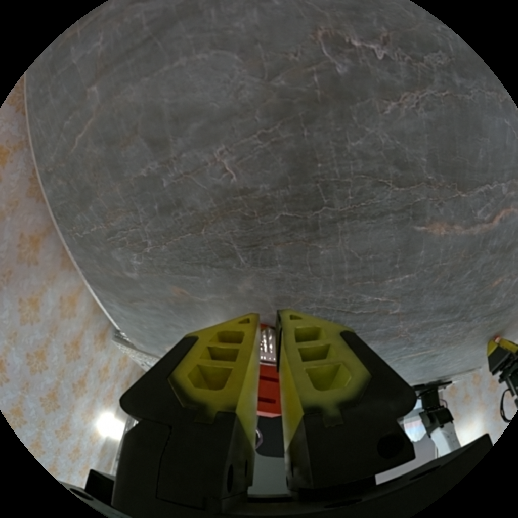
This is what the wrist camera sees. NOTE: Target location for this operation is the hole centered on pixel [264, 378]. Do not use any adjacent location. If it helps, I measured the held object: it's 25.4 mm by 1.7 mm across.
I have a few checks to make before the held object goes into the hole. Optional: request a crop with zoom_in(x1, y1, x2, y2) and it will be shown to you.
zoom_in(210, 280, 360, 430)
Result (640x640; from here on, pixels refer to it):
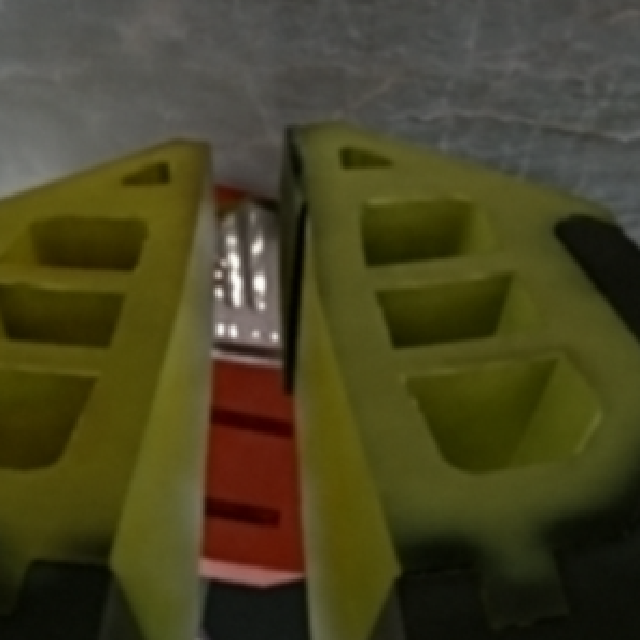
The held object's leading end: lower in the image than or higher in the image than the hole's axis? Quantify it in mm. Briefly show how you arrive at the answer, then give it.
Leading end at [256, 358], hole at [232, 419]
Gap along the axis ≈ 57.5 mm
Pushed straight in, it lands at [188, 435]
Its miss has a component of 18.6 px toward the bottom of the picture
Scale that way ≈ 4.29 px/mm
Offset = 18.6 / 4.29 = 4.3 mm
Answer: Lower, 4.3 mm
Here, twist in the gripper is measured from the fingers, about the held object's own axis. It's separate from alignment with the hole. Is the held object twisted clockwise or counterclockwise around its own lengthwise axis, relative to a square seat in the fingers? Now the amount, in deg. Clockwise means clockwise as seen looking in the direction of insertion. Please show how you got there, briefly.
Across its leading end, its midline runs from [195, 349] to [319, 366]
Square in the fingers, that would run from [193, 359] to [319, 356]
So it's rolled about 10° clockwise
Answer: Clockwise, 10°
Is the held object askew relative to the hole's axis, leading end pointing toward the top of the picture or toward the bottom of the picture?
Down
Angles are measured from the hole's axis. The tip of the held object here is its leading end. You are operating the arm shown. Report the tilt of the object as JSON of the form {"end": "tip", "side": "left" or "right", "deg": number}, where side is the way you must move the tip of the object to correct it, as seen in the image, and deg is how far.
{"end": "tip", "side": "left", "deg": 15}
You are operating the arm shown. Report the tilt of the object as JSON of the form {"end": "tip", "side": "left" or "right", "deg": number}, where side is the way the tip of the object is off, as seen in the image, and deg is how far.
{"end": "tip", "side": "right", "deg": 15}
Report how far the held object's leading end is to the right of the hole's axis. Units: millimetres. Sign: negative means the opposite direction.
-9.7
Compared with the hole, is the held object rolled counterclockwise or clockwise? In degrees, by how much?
Clockwise, 1°
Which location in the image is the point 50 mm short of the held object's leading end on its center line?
[248, 205]
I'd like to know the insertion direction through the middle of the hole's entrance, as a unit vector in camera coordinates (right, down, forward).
[-0.21, 0.72, 0.67]
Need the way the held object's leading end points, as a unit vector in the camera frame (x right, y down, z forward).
[0.06, 0.76, 0.65]
